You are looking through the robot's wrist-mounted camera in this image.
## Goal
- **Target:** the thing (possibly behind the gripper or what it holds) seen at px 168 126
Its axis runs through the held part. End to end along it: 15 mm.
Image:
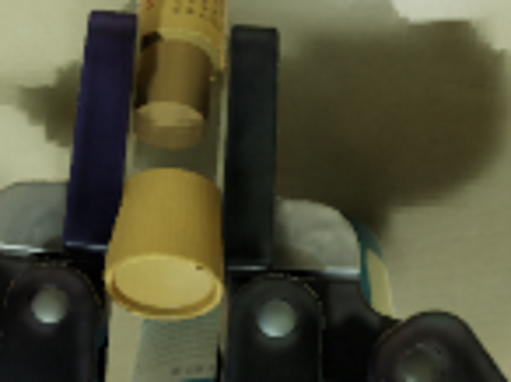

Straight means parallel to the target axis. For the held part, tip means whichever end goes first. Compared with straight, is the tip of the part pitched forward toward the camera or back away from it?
The tip is pitched back away from the camera.
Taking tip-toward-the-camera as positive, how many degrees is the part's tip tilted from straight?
-7 degrees
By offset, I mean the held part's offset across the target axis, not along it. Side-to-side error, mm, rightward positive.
1.6 mm
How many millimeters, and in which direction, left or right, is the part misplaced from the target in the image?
1.6 mm, right
